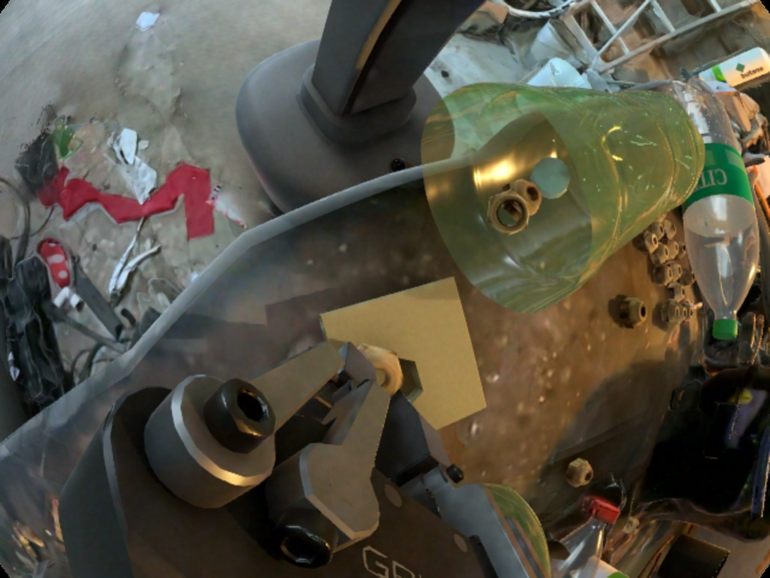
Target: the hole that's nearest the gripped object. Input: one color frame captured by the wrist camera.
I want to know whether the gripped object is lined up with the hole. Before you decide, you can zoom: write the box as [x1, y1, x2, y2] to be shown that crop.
[260, 280, 440, 460]
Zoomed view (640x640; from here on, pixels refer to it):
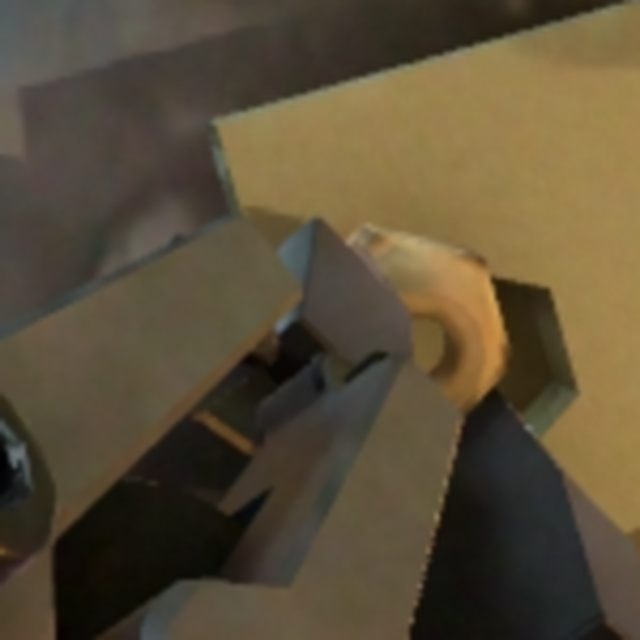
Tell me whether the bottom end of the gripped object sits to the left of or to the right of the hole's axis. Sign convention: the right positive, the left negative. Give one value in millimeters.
-13.1
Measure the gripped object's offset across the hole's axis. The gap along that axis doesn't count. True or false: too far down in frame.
False
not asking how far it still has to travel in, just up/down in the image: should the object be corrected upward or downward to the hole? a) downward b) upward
a
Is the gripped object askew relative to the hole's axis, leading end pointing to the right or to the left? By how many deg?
Right, 2°
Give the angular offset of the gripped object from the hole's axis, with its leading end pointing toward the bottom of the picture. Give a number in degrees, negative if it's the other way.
-3
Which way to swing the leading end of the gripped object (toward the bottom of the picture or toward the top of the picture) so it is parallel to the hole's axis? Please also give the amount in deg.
Down, 3°
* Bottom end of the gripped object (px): [391, 325]
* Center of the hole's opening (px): [470, 376]
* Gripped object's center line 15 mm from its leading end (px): [413, 351]
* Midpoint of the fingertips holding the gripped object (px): [412, 320]
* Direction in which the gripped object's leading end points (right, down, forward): [-0.22, 0.04, 0.97]
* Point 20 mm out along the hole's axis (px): [515, 408]
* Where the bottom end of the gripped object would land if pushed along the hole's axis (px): [377, 315]
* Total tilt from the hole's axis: 3°
